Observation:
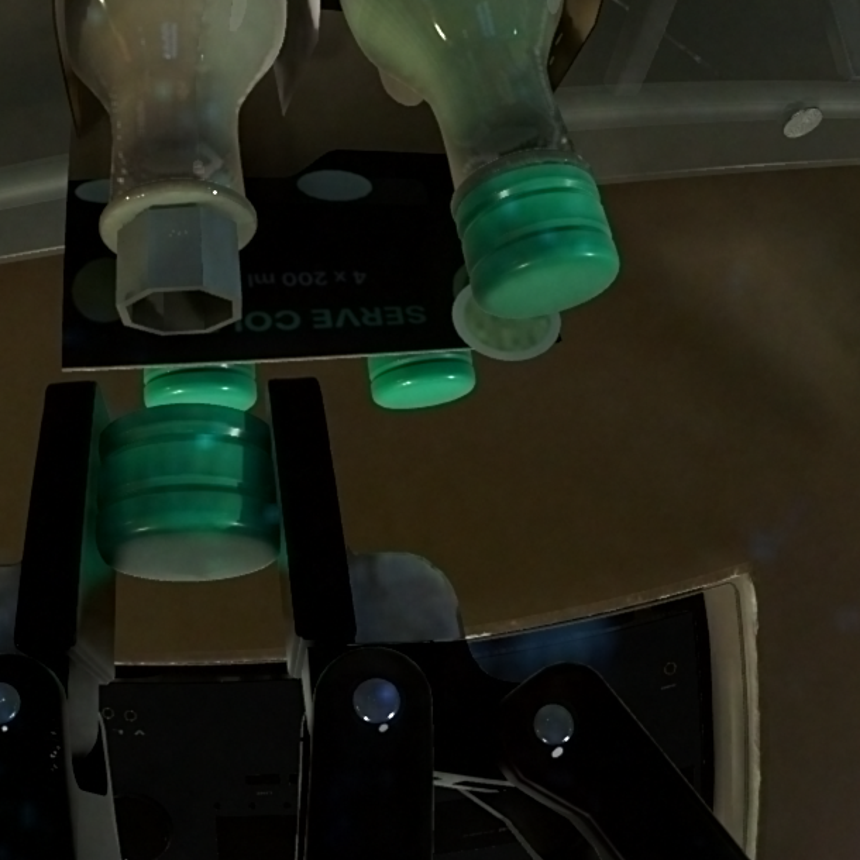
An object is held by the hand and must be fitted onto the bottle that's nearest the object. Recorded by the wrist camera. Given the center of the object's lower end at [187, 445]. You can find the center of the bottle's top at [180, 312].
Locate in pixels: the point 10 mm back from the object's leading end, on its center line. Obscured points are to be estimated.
[188, 510]
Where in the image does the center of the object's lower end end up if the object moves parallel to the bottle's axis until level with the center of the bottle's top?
[181, 302]
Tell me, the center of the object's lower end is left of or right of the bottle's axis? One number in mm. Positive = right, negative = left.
0
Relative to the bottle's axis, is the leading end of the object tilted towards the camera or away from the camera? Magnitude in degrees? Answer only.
15.3° away
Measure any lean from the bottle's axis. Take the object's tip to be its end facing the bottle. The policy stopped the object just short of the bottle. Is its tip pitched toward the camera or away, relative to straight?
Its tip is pitched away from the camera.
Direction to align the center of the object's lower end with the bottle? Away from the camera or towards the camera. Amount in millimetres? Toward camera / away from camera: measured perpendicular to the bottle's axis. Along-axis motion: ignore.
4 mm away
